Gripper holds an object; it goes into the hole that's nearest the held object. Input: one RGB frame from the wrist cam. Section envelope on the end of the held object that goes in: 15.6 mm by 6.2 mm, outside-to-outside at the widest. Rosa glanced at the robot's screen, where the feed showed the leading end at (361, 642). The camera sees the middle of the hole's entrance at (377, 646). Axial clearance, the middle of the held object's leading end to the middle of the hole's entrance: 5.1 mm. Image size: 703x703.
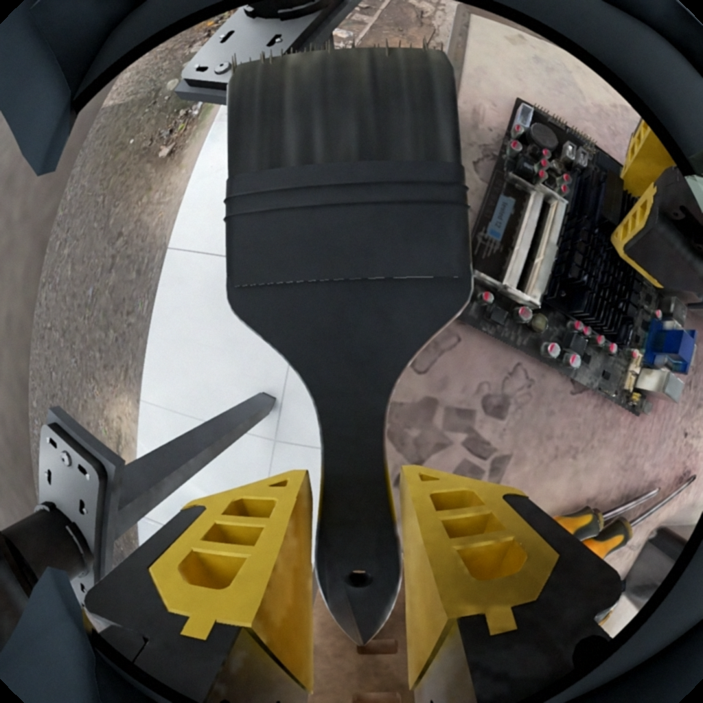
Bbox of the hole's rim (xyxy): [355, 638, 398, 654]
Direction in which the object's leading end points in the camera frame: [0.04, 0.99, 0.17]
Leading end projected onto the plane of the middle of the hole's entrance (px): (362, 648)
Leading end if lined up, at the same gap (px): (377, 640)

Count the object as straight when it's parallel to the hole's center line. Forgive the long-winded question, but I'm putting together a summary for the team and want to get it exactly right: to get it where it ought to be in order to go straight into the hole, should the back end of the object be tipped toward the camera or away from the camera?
Away

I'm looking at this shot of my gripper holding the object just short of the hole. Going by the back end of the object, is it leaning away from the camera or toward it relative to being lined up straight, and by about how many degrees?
Toward the camera, 6.9°

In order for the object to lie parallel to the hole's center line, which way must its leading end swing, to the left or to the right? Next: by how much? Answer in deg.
0.4° right
